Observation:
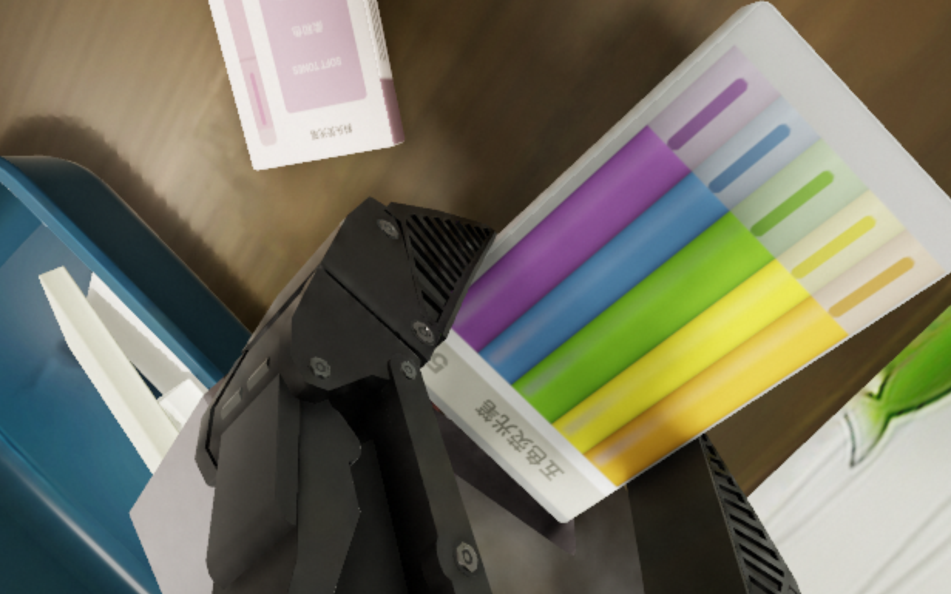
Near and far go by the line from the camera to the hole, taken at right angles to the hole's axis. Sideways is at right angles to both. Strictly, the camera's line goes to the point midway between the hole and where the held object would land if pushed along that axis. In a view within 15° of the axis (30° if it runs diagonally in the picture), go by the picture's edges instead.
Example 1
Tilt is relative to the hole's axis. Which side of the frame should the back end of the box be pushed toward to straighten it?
Left

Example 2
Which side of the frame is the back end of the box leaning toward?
Right

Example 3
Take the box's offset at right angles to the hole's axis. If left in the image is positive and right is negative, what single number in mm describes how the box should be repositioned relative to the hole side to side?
-4.0 mm

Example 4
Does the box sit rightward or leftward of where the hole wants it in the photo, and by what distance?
Leftward, 4.0 mm

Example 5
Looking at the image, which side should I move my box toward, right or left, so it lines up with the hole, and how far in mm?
Right, 4.0 mm
